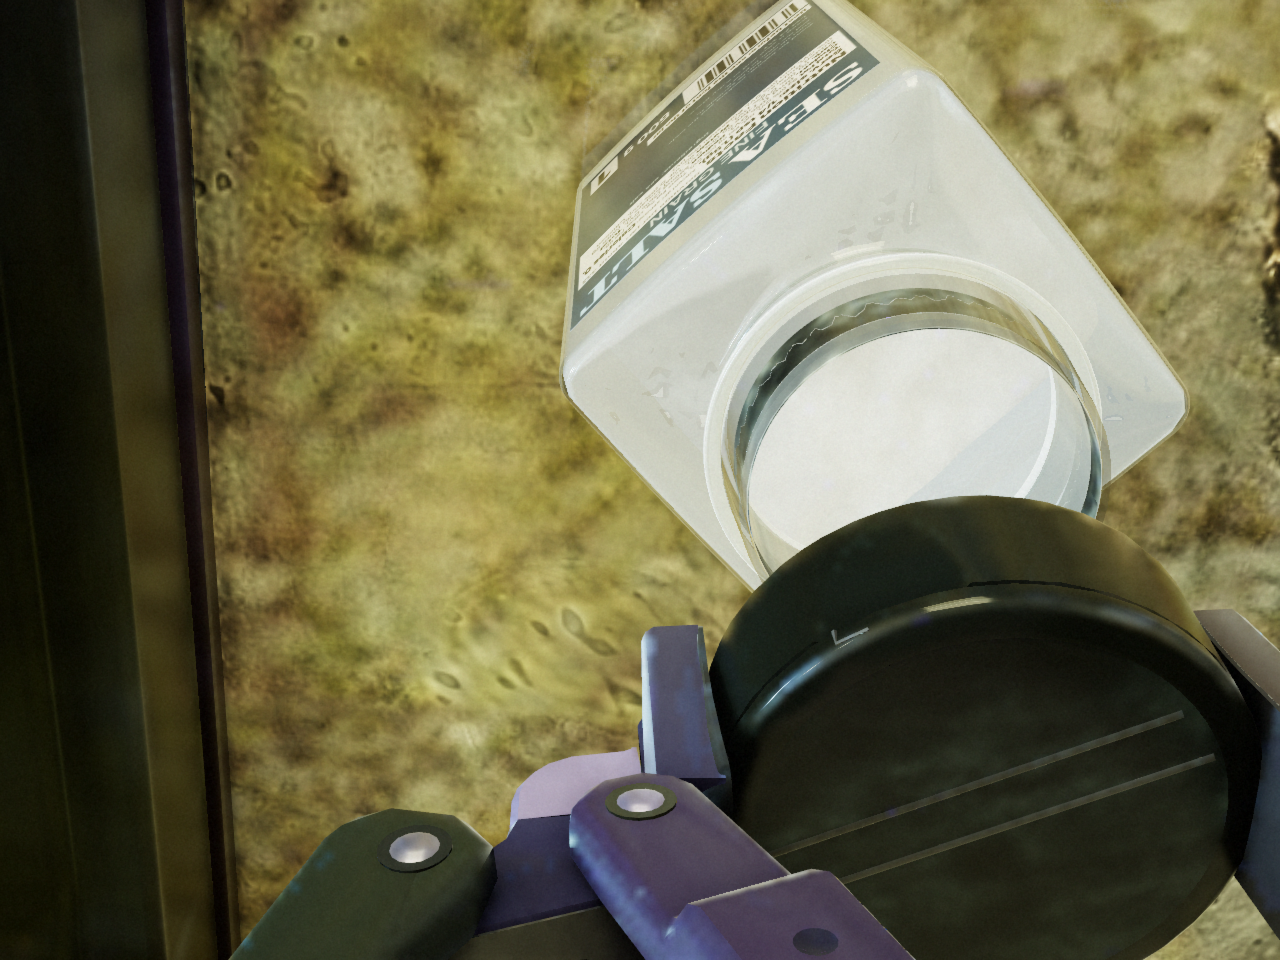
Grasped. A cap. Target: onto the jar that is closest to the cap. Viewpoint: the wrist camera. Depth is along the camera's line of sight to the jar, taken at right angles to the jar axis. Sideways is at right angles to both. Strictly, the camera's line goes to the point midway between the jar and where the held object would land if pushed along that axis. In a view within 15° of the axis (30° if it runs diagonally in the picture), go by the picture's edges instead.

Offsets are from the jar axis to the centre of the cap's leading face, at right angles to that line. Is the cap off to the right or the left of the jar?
It's off to the left.
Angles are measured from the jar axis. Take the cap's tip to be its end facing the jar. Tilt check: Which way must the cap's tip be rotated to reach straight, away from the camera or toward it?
The tip must be rotated 5° away from the camera.
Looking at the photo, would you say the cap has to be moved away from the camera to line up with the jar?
No
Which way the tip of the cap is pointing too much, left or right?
It points too much to the right.
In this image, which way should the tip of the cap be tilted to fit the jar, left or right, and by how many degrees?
Left, 3 degrees
